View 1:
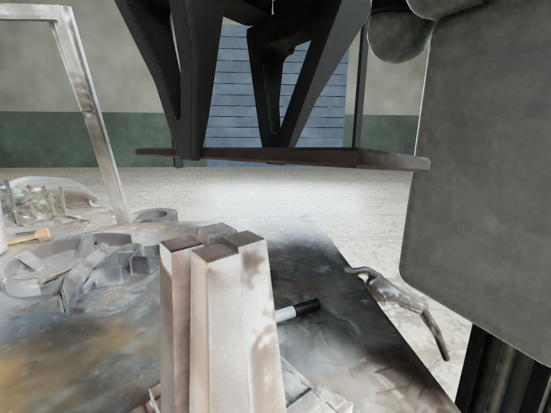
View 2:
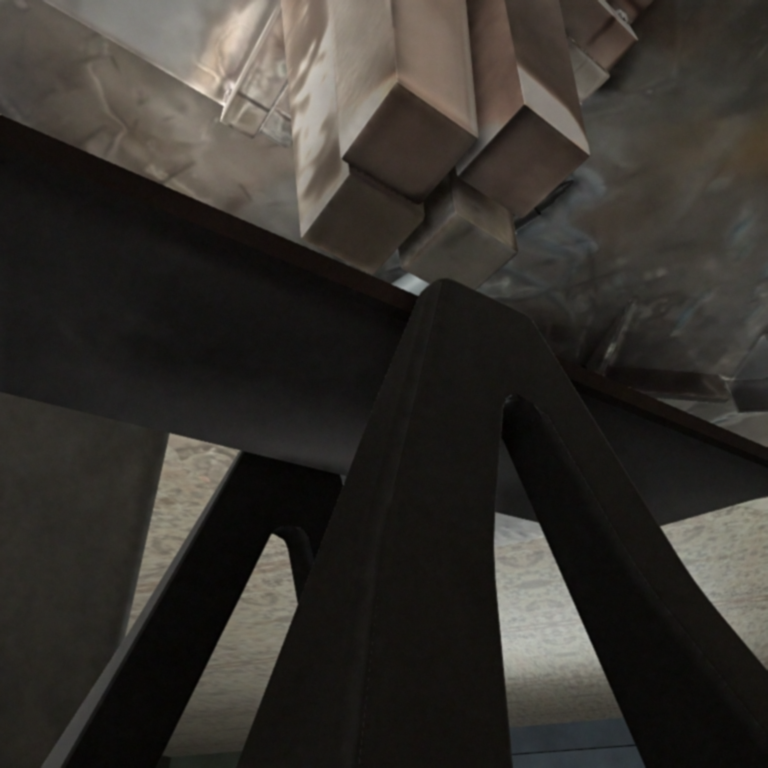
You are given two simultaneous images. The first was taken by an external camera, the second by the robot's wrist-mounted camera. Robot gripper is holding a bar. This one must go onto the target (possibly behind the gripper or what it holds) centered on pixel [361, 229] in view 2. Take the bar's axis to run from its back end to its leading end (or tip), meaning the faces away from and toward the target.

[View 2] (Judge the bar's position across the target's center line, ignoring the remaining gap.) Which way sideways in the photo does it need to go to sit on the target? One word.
left
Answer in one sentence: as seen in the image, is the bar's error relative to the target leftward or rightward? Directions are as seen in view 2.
Its error is rightward.
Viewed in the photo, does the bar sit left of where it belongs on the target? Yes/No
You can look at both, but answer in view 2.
No
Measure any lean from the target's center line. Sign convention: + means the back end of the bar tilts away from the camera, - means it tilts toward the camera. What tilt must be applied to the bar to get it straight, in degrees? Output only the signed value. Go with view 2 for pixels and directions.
-8
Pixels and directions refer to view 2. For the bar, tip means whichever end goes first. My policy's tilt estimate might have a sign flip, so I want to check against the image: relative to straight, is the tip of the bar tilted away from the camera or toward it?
The tip is tilted toward the camera.
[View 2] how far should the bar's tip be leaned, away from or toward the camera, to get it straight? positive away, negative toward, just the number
+8°
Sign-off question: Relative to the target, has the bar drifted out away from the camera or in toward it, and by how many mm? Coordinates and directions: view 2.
In toward the camera, 1.7 mm
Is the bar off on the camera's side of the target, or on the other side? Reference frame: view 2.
the camera's side
